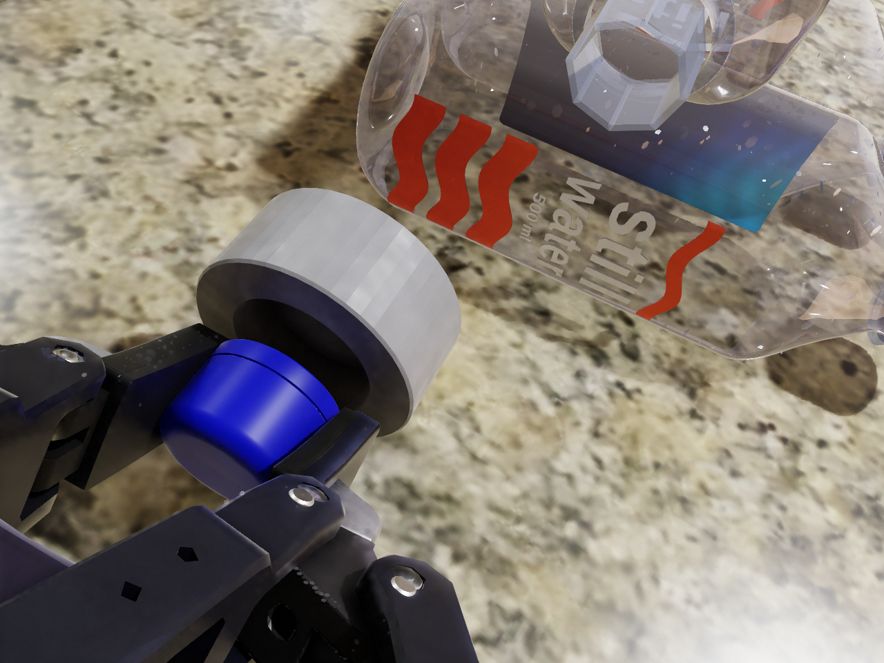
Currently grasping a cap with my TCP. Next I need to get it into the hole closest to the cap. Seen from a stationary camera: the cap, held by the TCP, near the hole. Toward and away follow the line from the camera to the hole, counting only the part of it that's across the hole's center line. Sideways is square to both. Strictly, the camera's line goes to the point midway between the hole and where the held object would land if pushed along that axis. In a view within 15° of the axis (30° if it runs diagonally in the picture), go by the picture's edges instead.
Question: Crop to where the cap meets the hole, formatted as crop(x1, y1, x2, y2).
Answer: crop(190, 210, 460, 480)
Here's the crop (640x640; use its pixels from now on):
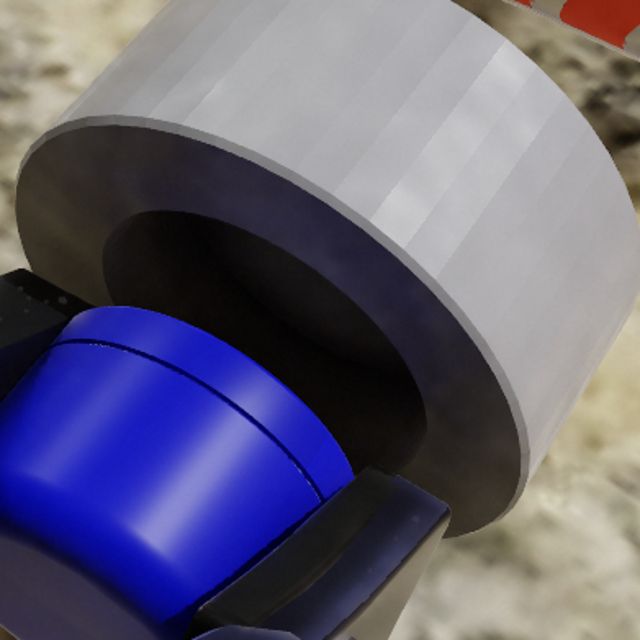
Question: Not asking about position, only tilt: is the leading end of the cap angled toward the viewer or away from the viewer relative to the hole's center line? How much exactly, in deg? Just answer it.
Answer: toward, 0.2°
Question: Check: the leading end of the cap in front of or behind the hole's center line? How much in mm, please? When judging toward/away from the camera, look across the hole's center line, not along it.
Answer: behind, 3.1 mm
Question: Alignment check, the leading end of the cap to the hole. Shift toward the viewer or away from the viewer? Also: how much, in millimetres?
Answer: toward, 3.1 mm
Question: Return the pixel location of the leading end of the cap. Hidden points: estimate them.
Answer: (211, 426)
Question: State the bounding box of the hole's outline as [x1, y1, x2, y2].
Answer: [103, 210, 426, 475]
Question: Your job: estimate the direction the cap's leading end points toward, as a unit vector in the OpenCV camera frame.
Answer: [0.43, -0.69, 0.58]
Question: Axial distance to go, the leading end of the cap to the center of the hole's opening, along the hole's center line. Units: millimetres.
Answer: 7.1 mm
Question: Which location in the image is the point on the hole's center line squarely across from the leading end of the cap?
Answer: (216, 410)
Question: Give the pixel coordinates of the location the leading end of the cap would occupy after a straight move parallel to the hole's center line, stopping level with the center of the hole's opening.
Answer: (256, 367)
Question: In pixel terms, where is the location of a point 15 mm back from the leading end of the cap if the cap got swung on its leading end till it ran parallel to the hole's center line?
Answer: (107, 564)
